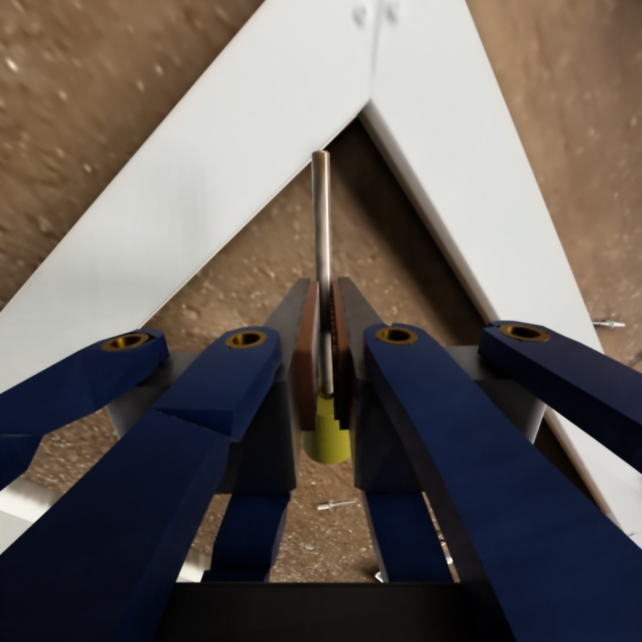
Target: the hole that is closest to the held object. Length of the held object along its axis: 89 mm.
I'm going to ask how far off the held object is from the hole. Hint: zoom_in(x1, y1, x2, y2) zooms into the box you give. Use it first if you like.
zoom_in(270, 300, 370, 400)
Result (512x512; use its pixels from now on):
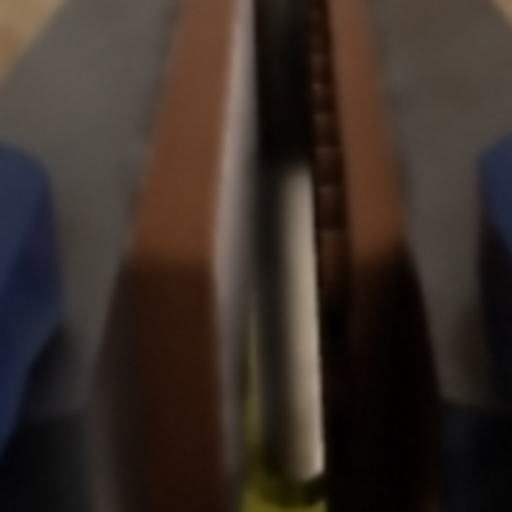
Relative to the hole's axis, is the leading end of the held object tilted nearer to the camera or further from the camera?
Nearer
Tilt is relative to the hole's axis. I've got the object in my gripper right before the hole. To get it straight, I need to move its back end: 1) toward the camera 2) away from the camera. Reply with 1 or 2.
1
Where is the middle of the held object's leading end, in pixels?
[292, 464]
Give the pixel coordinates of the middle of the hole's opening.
[293, 480]
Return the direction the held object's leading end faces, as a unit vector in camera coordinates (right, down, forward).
[0.03, 0.94, 0.33]
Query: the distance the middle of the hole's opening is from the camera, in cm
12.0 cm
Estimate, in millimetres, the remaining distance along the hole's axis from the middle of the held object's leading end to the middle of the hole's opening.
1.8 mm
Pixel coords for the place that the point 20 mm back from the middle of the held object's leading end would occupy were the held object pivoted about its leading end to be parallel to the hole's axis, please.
[285, 260]
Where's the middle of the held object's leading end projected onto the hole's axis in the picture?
[293, 463]
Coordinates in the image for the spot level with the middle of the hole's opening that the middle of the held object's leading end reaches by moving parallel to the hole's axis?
[293, 481]
